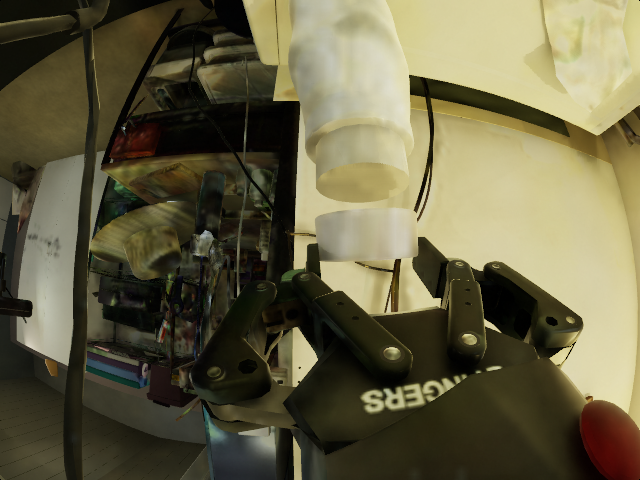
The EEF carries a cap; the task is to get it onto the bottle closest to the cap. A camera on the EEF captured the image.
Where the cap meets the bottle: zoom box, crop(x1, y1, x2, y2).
crop(290, 150, 450, 310)
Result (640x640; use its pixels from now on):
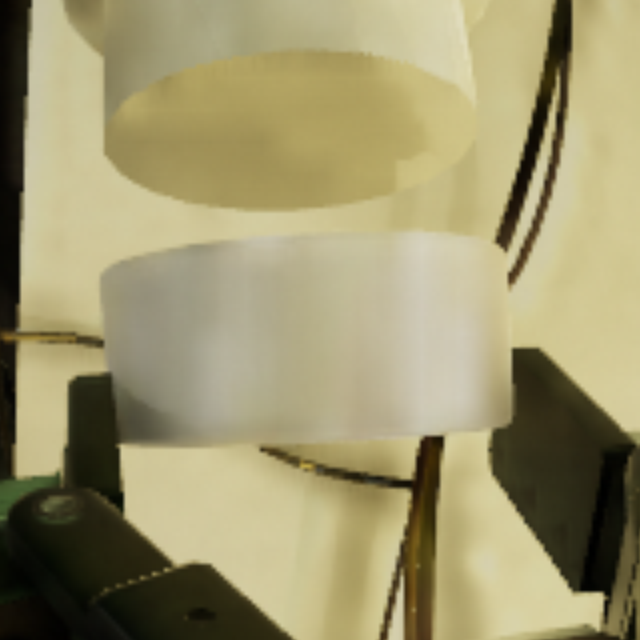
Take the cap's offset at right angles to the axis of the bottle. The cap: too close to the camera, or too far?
Too far
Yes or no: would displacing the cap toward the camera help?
Yes
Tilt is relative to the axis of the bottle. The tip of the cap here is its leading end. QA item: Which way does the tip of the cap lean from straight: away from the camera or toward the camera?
The tip leans 11.5° toward the camera.
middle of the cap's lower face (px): [302, 260]
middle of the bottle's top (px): [292, 143]
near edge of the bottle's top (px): [285, 49]
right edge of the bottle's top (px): [480, 133]
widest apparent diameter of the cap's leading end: 405 px
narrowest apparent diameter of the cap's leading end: 52 px
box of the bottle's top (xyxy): [103, 50, 478, 210]
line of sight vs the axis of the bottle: 65.3 degrees
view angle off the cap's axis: 82.9 degrees
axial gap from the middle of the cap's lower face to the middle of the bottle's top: 14.5 mm
